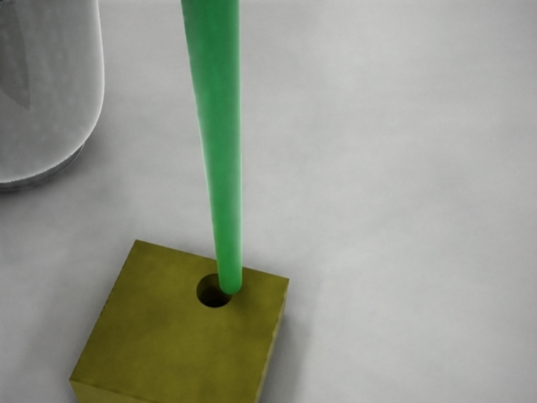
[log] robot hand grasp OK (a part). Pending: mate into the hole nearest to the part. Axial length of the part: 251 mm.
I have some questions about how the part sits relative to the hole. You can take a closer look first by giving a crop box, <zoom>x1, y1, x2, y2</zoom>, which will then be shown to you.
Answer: <zoom>180, 200, 300, 320</zoom>
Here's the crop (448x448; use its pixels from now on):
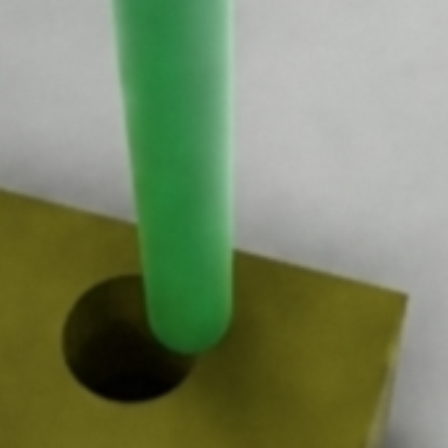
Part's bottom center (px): (189, 309)
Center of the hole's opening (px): (132, 337)
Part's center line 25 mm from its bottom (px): (184, 235)
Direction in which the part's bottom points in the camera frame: [-0.04, 0.35, 0.94]
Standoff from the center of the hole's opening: 3.2 mm
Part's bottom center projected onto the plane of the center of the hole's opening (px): (189, 327)
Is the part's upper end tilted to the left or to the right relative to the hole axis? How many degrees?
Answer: 1.8 degrees left
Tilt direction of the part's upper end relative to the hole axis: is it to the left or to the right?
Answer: Left
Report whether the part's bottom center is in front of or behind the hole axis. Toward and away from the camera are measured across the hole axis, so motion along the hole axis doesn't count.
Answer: Behind
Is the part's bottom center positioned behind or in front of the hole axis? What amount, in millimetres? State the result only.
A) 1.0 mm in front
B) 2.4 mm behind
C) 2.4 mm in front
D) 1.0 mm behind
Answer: D
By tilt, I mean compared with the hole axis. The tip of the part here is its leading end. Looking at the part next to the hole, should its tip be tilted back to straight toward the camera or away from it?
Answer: Its tip should be tilted back toward the camera.
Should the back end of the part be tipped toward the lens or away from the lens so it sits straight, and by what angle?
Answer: Away from the lens, 17.3°
